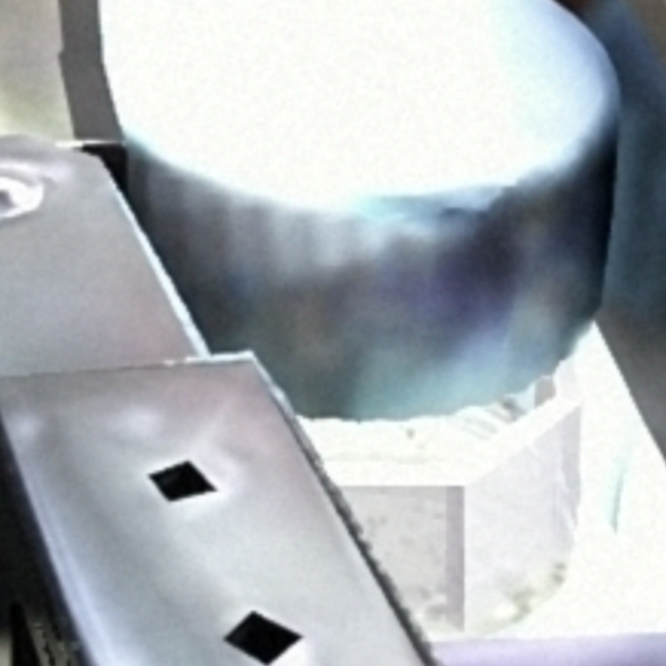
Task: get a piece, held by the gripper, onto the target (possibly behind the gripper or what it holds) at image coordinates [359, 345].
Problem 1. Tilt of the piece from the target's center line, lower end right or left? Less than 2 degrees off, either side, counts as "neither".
left
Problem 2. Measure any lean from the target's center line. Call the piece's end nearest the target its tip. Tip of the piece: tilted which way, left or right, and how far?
4° to the left
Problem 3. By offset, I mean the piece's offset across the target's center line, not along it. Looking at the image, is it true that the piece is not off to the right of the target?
Yes
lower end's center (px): (320, 256)
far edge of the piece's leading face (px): (319, 115)
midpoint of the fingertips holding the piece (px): (275, 20)
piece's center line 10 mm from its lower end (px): (330, 115)
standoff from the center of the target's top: 6.7 mm
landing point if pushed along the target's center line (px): (322, 346)
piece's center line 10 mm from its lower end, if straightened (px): (317, 116)
